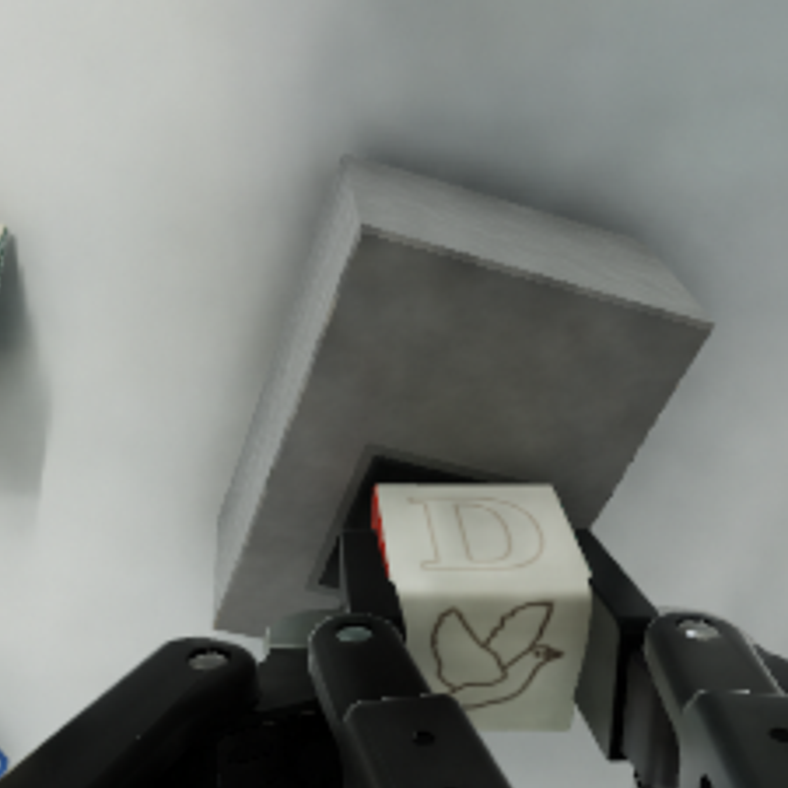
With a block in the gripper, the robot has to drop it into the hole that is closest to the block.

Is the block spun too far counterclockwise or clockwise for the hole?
Counterclockwise
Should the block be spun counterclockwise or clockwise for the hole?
Clockwise
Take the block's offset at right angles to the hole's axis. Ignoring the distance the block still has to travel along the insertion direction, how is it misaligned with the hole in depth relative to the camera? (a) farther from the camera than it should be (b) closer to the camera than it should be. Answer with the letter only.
a
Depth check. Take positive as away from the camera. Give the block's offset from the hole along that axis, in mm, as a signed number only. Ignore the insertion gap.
+2.0
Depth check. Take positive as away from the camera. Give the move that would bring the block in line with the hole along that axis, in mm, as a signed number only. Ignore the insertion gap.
-2.0
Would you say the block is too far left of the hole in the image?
No
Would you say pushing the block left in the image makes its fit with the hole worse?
No
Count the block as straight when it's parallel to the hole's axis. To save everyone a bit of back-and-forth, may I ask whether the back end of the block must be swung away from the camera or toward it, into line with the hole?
Away
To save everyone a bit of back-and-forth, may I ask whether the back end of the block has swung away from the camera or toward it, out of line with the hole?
Toward
